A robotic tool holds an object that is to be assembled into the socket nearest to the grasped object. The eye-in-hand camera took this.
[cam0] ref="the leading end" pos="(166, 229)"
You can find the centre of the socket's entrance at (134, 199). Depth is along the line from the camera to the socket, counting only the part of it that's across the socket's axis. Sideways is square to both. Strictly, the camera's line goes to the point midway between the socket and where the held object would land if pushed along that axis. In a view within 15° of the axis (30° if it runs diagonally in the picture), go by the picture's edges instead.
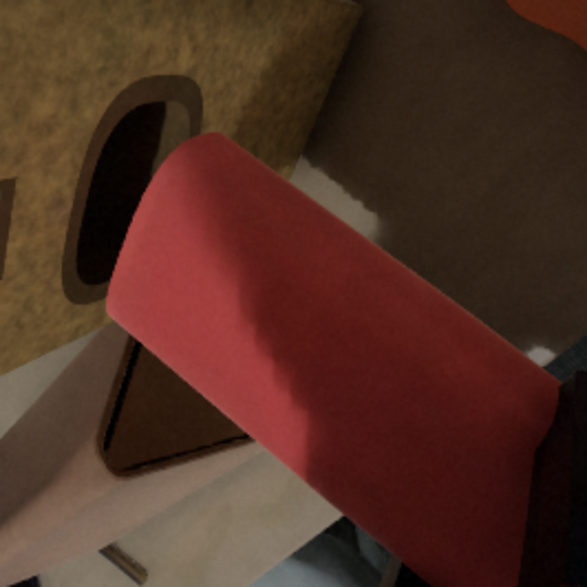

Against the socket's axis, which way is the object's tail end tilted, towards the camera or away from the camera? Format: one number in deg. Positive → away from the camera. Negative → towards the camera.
7

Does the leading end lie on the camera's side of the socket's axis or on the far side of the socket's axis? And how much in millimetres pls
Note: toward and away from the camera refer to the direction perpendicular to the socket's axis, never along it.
4.3 mm to the camera's side

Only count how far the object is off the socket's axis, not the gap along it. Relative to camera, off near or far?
Near
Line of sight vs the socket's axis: 56 deg
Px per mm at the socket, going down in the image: 5.2
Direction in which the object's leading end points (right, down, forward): [-0.79, -0.58, 0.18]
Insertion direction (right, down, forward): [-0.78, -0.55, 0.29]
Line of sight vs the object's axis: 67 deg
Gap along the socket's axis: 12.1 mm
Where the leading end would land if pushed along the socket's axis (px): (120, 193)
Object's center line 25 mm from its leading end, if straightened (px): (271, 313)
